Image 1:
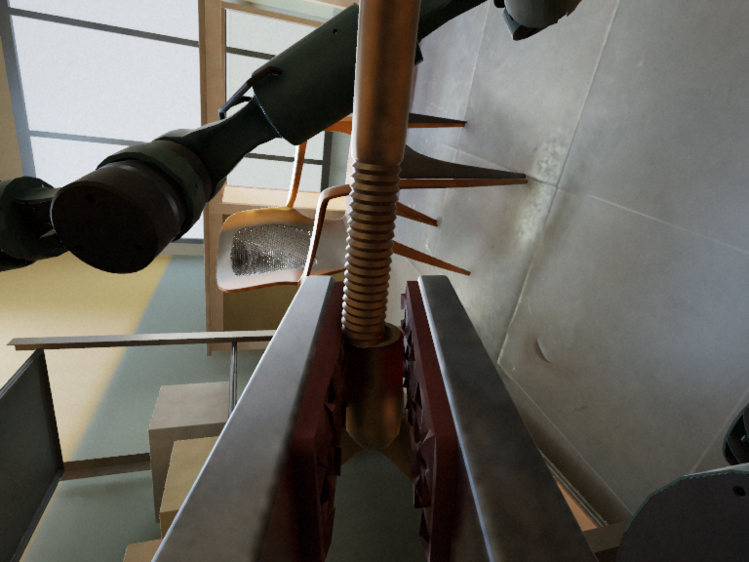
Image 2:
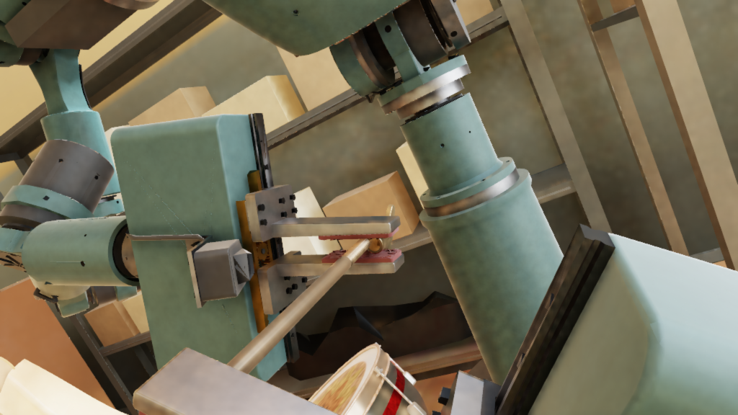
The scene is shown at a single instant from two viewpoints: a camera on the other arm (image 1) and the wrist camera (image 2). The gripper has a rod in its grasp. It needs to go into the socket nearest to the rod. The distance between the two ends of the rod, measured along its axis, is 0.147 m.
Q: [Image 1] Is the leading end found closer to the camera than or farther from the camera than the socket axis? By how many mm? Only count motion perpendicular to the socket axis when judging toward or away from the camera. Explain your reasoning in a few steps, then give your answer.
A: Image 1: leading end at (362, 340), socket at (373, 333)
Image 2: leading end at (364, 242), socket at (374, 244)
Let g be the gap along the axis, d the offset away from image 1's camera, and s the offset to the right in image 1
s ≈ -1.7 mm
In image 1 it looks -1.0 mm out along the axis: 0.88 g + 0.48 d + 0.01 s = -1.0
In image 2 it looks 2.9 mm out along the axis: 0.41 g - 0.76 d + 0.51 s = 2.9
Solving: g = 1.2 mm, d = -4.3 mm
Answer: Closer, 4.3 mm

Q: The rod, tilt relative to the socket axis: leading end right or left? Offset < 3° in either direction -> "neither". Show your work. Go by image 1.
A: Leading end at (362, 340)
30 mm back along its center line: (379, 122)
If it were straight, that would be at (357, 121)
The difference has a component of 22.5 px right
At about 8.35 px/mm, that's 22.5 / 8.35 = 2.7 mm
Its tail end leans asin(2.7 / 30) = 5° that way, so its leading end points left
Answer: Left

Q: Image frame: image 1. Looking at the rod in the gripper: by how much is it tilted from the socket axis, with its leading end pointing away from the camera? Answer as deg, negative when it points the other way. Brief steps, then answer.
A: If it were straight, the rod would be seen about 61° from end-on
It's seen about 59° from end-on
Its tail end leans 61 - 59 = 2° closer to the camera, so its leading end points farther from the camera
Answer: +2

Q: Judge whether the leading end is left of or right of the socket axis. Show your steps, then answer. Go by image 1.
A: Leading end at (362, 340), socket at (373, 333)
Gap along the axis ≈ 1.2 mm
Pushed straight in, it lands at (362, 347)
Its miss has a component of 11.1 px left
Scale that way ≈ 6.51 px/mm
Offset = 11.1 / 6.51 = 1.7 mm
Answer: Left
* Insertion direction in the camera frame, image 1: [0.01, 0.93, 0.36]
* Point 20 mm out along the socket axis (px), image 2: (360, 256)
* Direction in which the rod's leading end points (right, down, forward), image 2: [0.34, -0.28, 0.90]
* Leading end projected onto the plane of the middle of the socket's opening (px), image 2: (365, 242)

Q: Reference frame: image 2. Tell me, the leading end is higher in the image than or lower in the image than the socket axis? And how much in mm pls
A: Higher, 1.0 mm

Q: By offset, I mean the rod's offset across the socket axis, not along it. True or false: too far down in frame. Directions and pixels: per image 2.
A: False
